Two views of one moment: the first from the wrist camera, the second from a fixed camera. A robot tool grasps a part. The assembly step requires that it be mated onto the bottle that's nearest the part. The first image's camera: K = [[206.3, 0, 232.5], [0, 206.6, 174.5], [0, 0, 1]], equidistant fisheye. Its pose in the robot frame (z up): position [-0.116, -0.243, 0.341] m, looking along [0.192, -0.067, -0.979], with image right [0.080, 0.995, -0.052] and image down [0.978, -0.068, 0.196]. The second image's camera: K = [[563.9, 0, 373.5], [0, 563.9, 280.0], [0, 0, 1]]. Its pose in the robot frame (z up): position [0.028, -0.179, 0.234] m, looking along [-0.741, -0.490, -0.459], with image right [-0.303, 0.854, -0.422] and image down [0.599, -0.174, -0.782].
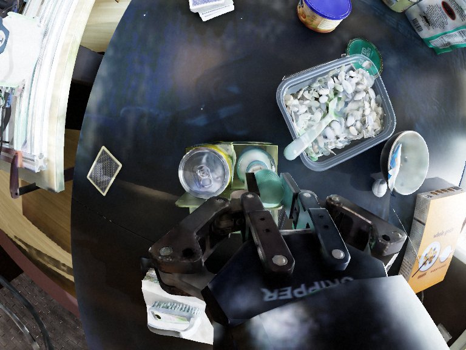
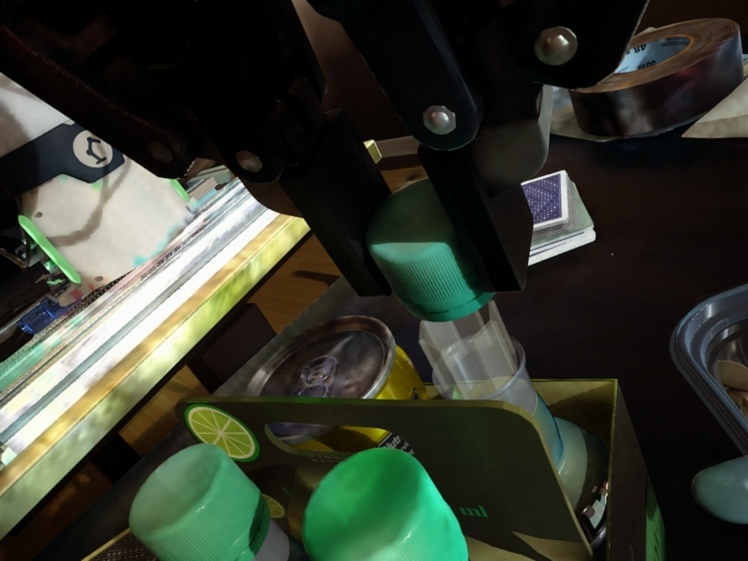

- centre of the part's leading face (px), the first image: (265, 182)
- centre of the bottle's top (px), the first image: (260, 180)
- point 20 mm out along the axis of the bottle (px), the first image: (262, 185)
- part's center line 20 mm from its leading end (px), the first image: (269, 193)
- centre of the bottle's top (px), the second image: (456, 321)
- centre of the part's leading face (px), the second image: (452, 279)
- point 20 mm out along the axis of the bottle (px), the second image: (424, 254)
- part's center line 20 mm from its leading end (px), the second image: (418, 217)
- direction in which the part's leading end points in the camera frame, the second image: [0.43, 0.64, 0.64]
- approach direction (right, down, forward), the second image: [0.42, 0.78, 0.46]
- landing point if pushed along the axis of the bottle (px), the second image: (469, 317)
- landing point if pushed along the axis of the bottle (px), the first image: (263, 179)
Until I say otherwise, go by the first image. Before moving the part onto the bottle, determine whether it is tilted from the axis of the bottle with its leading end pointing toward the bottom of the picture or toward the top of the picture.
up
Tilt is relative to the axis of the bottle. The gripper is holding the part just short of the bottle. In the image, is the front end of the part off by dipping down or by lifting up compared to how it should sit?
up
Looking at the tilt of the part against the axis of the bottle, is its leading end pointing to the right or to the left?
left
